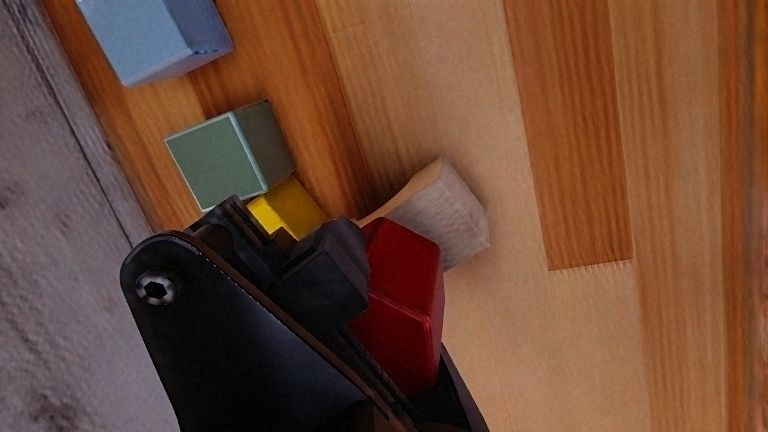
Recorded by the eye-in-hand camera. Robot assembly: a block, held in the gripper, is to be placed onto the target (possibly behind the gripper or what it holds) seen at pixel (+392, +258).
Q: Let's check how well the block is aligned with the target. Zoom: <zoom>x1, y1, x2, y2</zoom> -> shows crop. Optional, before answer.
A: <zoom>340, 112, 660, 432</zoom>
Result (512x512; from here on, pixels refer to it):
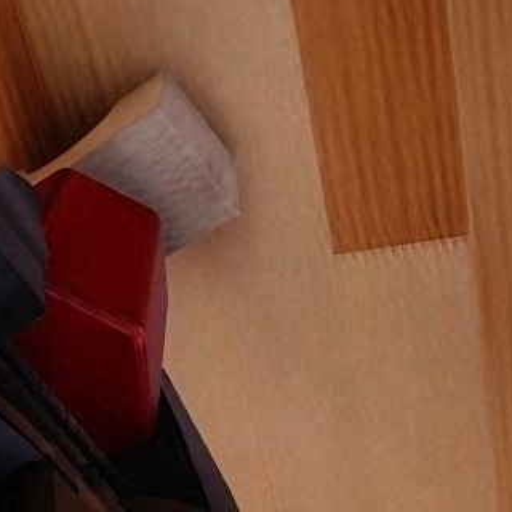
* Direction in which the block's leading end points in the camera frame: [0.18, -0.37, 0.91]
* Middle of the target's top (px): (83, 234)
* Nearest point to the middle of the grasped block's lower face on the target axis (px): (77, 251)
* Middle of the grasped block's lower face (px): (74, 259)
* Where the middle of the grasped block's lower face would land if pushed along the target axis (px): (81, 241)

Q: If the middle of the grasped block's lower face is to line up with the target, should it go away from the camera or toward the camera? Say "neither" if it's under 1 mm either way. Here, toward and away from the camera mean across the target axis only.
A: Toward
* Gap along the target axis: 7.7 mm
